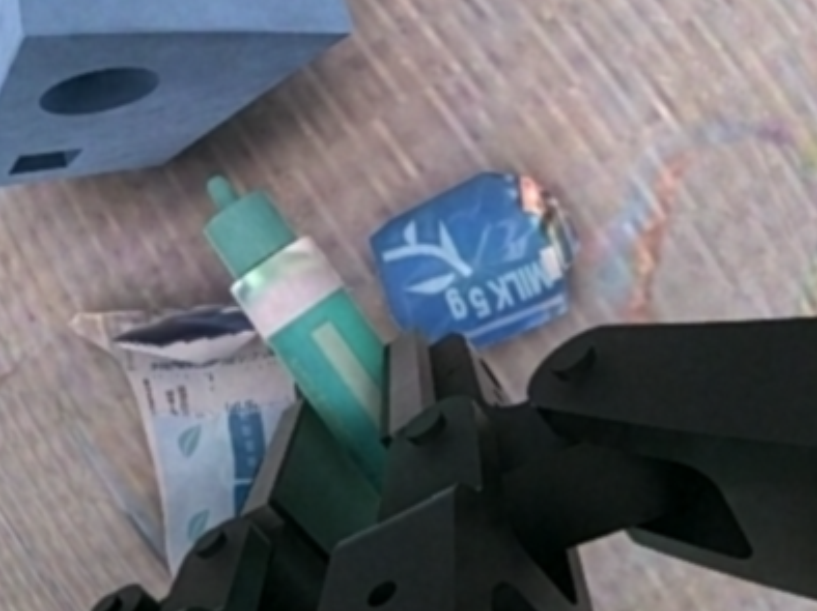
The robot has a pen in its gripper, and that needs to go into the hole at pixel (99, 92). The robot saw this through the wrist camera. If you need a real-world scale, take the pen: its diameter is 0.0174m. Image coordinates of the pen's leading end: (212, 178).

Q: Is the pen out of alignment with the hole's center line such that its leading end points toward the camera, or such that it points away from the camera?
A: away
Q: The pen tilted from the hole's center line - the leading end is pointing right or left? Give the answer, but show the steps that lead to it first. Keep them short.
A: Leading end at (212, 178)
50 mm back along its center line: (369, 403)
If it were straight, that would be at (284, 436)
The difference has a component of 85.8 px right
At about 5.48 px/mm, that's 85.8 / 5.48 = 15.7 mm
Its back end leans asin(15.7 / 50) = 18° that way, so its leading end points left
=> left
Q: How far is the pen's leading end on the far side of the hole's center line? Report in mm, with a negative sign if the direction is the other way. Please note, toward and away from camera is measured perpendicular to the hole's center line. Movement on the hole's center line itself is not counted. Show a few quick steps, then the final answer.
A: Leading end at (212, 178), hole at (99, 92)
Gap along the axis ≈ 18.0 mm
Pushed straight in, it lands at (190, 87)
Its miss has a component of 15.5 px away from the camera
Scale that way ≈ 1.72 px/mm
Offset = 15.5 / 1.72 = 9.0 mm
=> 9.0
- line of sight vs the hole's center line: 71°
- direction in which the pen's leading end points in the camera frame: [-0.57, -0.80, 0.18]
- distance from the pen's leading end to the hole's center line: 18.9 mm
